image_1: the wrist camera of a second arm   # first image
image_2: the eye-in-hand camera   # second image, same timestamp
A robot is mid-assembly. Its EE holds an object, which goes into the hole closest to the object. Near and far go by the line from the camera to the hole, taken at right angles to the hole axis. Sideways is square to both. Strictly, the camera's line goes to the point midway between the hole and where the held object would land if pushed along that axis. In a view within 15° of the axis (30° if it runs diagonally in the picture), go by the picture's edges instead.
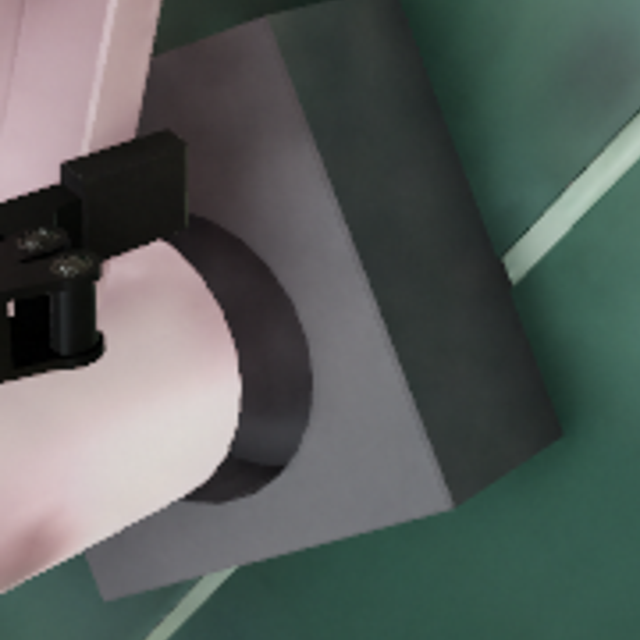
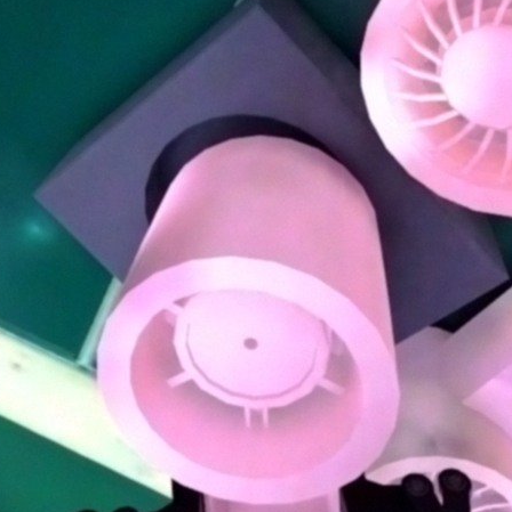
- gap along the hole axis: 8 mm
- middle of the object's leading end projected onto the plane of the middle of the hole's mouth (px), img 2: (271, 216)
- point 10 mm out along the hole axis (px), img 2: (244, 236)

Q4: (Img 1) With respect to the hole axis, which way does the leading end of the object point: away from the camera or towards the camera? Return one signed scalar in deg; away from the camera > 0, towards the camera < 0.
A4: -1
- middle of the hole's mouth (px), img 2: (250, 214)
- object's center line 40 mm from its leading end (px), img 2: (249, 355)

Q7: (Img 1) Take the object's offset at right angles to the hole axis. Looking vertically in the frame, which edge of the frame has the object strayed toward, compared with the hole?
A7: The top edge

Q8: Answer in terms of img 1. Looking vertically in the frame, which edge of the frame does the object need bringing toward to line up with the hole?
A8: The bottom edge
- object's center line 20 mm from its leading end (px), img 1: (13, 404)

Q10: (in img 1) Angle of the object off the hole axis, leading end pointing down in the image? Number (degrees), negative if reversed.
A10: +1
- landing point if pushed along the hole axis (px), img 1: (157, 344)
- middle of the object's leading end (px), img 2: (267, 234)
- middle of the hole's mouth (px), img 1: (181, 357)
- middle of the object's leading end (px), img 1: (118, 361)

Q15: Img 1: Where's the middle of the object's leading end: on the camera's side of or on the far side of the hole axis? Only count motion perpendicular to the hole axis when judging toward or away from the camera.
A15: far side
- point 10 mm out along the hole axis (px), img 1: (135, 378)
